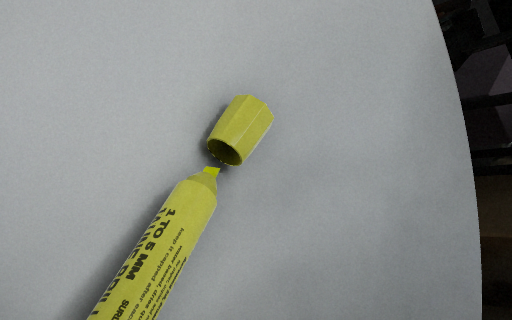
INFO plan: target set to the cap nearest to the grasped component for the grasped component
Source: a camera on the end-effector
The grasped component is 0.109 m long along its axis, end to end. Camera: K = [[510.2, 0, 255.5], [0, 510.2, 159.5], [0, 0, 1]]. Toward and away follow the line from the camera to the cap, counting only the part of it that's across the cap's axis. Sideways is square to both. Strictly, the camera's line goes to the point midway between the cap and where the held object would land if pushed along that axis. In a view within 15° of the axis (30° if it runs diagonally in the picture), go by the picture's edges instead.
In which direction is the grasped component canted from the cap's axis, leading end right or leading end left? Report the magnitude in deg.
4° left
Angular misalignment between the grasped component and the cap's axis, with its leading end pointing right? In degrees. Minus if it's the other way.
-4
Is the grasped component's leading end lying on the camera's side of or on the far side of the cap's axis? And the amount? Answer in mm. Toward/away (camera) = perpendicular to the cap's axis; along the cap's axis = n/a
0 mm
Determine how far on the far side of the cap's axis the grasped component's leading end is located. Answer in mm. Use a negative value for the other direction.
0
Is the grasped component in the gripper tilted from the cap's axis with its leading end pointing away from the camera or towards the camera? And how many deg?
14° away
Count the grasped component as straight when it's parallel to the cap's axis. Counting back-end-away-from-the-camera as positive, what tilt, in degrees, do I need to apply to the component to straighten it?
14 degrees
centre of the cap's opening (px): [223, 152]
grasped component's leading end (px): [215, 166]
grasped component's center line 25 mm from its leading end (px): [186, 215]
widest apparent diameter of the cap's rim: 39 px
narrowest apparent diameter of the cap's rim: 18 px
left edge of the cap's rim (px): [208, 141]
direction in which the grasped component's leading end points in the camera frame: [0.34, -0.65, 0.67]
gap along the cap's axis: 7 mm
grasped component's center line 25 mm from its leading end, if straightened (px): [178, 219]
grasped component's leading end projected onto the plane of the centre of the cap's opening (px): [225, 152]
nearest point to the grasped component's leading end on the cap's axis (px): [214, 166]
